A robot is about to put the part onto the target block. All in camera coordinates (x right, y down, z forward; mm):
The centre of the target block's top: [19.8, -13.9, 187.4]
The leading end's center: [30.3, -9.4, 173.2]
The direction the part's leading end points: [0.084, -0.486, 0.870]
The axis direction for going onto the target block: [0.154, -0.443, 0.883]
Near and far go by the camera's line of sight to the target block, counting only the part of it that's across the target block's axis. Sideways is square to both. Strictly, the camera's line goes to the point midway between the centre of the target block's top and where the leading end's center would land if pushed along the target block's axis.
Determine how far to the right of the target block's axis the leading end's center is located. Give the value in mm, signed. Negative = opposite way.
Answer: 12.7

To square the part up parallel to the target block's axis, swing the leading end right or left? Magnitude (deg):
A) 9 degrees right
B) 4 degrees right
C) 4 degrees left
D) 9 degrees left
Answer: B

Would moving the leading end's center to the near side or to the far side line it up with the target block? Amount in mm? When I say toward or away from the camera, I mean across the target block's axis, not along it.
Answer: Far side, 2.5 mm
